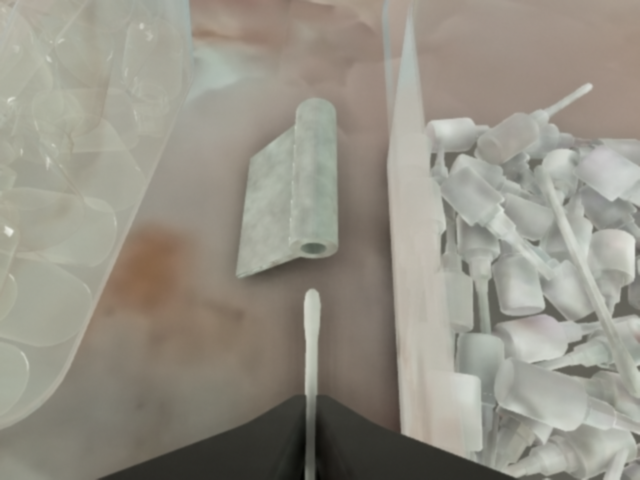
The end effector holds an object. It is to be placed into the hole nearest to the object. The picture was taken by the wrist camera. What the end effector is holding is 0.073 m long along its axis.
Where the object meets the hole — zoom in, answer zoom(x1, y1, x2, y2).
zoom(200, 200, 410, 410)
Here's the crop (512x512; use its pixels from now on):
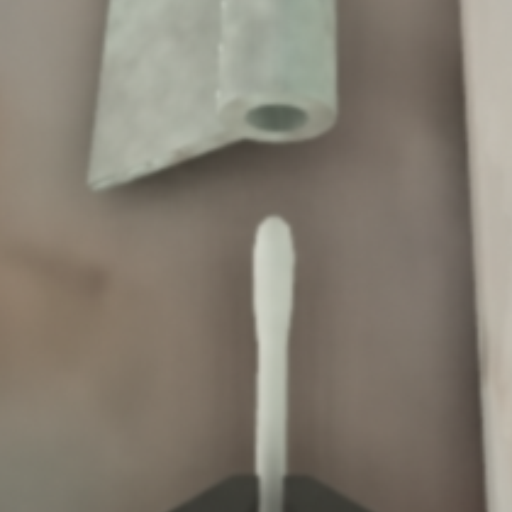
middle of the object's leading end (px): (274, 217)
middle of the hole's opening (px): (276, 118)
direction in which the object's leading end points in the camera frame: [0.00, -0.95, 0.32]
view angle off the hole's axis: 64.9 degrees
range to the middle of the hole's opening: 9.2 cm
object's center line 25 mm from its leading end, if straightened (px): (268, 476)
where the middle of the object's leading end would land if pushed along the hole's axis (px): (275, 131)

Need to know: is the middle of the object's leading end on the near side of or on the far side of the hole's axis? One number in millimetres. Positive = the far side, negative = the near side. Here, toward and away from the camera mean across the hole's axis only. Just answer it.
3

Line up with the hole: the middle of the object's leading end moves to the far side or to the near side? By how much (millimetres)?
near side, 3 mm

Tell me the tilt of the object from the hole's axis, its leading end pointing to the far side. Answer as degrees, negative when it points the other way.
-7.7

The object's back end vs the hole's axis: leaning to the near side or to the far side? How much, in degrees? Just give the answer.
far side, 7.7 degrees
